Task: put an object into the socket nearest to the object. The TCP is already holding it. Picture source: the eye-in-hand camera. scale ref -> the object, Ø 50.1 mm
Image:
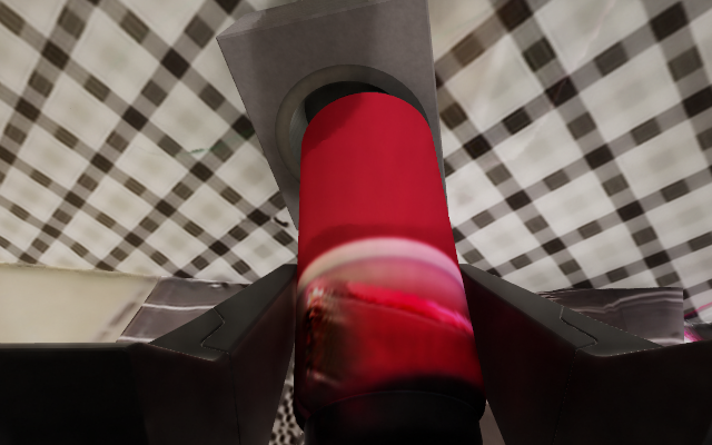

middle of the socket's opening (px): x=351, y=143
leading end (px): x=366, y=143
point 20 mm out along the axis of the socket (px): x=345, y=170
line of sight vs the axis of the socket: 30 degrees
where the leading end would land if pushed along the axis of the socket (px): x=367, y=138
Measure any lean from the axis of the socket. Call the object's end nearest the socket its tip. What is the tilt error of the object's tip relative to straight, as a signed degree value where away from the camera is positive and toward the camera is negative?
-2°
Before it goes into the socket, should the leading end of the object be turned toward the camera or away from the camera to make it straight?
away
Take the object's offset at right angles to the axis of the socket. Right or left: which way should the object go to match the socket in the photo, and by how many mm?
Left, 5.7 mm
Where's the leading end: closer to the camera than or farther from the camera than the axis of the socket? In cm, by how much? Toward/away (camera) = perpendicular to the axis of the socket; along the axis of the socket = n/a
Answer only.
closer, 0.37 cm
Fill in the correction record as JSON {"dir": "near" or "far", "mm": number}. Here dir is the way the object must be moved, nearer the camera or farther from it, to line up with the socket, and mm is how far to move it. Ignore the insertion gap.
{"dir": "far", "mm": 3.7}
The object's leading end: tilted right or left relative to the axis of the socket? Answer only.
left
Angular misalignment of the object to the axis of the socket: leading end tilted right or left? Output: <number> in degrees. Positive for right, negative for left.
-8
